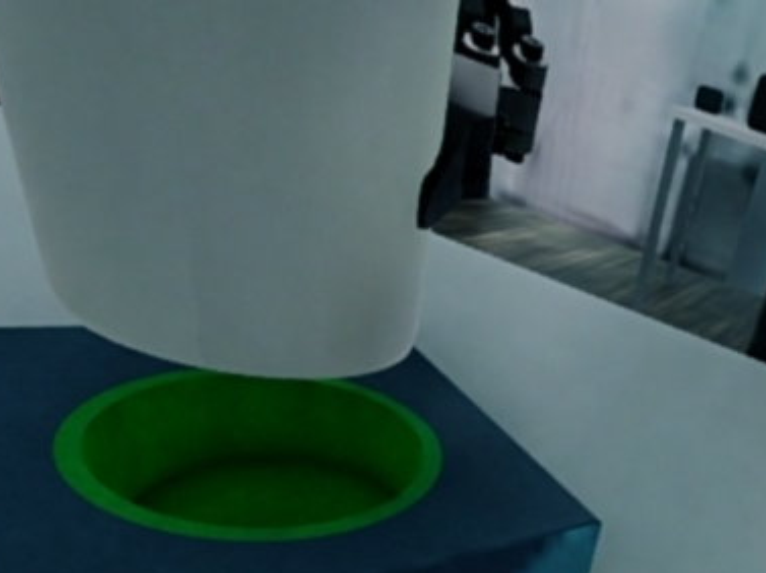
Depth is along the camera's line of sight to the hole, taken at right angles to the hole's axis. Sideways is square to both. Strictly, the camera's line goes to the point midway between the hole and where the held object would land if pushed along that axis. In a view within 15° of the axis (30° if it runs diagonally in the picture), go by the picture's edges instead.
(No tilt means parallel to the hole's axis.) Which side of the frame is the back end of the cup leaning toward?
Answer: Right
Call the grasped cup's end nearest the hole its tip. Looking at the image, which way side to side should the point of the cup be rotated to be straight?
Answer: Right
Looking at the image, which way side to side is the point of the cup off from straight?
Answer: Left
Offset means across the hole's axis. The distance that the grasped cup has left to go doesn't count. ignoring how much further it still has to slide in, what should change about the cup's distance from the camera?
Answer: make it closer
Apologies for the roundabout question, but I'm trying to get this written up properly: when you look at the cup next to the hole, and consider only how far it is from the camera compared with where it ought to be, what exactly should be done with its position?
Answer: Move it closer to the camera
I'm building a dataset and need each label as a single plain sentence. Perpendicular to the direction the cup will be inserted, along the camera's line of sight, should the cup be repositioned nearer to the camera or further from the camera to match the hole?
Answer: It should be repositioned nearer to the camera.
